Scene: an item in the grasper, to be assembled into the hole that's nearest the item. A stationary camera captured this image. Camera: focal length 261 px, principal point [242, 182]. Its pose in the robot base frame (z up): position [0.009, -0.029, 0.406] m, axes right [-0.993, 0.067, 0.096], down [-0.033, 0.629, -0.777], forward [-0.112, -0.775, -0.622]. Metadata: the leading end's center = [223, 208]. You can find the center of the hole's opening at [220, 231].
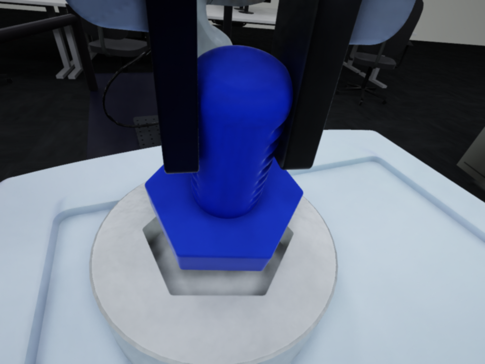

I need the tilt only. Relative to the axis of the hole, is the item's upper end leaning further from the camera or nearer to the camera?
Nearer

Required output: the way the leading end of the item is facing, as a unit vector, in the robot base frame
[0.01, -0.29, -0.96]

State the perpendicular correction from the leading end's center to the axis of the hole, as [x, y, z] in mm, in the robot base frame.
[1.0, 2.8, 0.0]

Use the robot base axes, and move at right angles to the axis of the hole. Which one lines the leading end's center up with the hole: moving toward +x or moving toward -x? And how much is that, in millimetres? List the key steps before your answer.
Move to the right ≈ -0.8 mm, along [-1.00, 0.06, 0.00]
Move further from the camera ≈ -2.9 mm, along [-0.06, -1.00, 0.00]
x: -0.8 × -1.0 + -2.9 × -0.06 = 1.0 mm
Answer: +x, 1.0 mm

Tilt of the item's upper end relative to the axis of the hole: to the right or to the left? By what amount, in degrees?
Right, 1°

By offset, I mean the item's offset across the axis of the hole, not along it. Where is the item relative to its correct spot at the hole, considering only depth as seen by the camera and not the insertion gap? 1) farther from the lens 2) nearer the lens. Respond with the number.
1

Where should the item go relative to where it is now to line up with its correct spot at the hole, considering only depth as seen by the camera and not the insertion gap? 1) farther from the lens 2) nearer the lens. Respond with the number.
2

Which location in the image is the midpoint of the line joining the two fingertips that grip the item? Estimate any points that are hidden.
[233, 146]

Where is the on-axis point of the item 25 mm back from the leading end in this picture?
[229, 167]

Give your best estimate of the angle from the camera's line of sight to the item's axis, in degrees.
28°

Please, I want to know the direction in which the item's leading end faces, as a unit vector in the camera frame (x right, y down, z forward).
[-0.12, 0.56, 0.82]

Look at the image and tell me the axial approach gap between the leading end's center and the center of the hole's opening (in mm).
9.5 mm

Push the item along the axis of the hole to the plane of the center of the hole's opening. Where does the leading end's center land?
[222, 225]
